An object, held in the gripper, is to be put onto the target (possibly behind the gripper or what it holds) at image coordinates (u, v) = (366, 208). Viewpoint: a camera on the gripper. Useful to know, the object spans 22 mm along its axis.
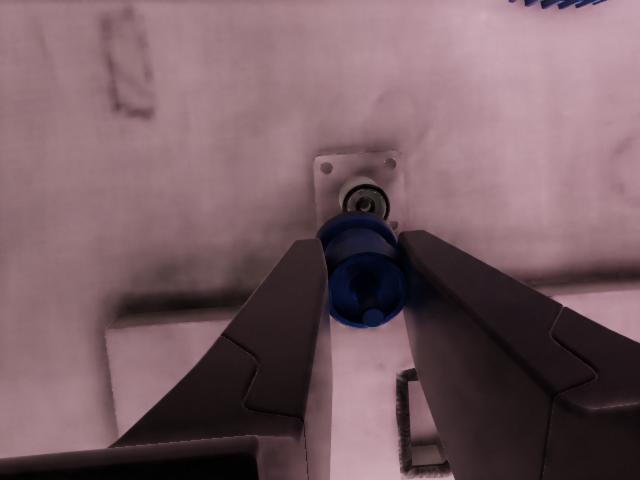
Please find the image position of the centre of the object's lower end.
x=354, y=248
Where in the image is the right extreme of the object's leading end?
x=396, y=247
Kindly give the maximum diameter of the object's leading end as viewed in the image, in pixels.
85 px
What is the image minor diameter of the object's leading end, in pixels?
75 px
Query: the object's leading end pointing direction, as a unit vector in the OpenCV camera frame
[-0.07, -0.43, 0.90]
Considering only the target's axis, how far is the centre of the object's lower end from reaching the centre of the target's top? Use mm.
Unclear from nearly end-on: about 0 to 14 mm. A look from the side would help.
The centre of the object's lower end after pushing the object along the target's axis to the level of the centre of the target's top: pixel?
x=352, y=242
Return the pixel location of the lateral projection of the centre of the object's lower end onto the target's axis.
x=369, y=212
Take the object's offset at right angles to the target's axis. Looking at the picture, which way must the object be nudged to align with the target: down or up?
Up
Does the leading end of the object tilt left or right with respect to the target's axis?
left
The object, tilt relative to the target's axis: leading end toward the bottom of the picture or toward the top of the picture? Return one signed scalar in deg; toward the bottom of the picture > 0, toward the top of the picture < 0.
-14.9
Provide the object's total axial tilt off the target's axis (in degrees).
15.3°
